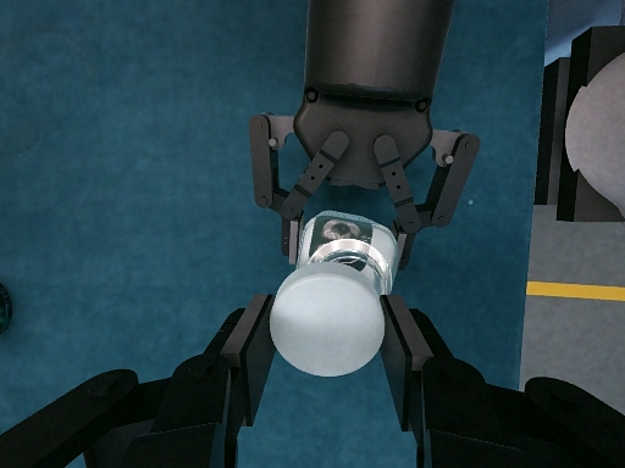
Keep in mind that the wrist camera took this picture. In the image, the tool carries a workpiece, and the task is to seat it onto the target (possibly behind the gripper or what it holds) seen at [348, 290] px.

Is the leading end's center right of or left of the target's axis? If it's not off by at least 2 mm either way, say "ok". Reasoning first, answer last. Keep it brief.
Leading end at (327, 311), target at (348, 290)
Gap along the axis ≈ 26.0 mm
Pushed straight on, it lands at (328, 290)
Its miss has a component of 20.3 px left
Scale that way ≈ 2.22 px/mm
Offset = 20.3 / 2.22 = 9.1 mm
=> left
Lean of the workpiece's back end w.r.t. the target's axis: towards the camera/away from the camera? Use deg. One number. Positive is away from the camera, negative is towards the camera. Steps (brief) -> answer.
If it were straight, the workpiece would be seen about 21° from end-on
It's seen about 29° from end-on
Its back end leans 29 - 21 = 8° away from the camera, so its leading end points towards the camera
=> 8
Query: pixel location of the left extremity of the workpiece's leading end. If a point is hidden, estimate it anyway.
(274, 313)
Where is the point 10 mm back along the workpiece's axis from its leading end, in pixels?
(326, 326)
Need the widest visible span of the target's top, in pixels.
72 px
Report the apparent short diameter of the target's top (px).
69 px
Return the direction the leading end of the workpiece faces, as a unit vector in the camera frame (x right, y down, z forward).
[0.06, -0.25, 0.97]
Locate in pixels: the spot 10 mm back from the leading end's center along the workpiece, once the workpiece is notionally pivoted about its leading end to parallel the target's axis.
(326, 322)
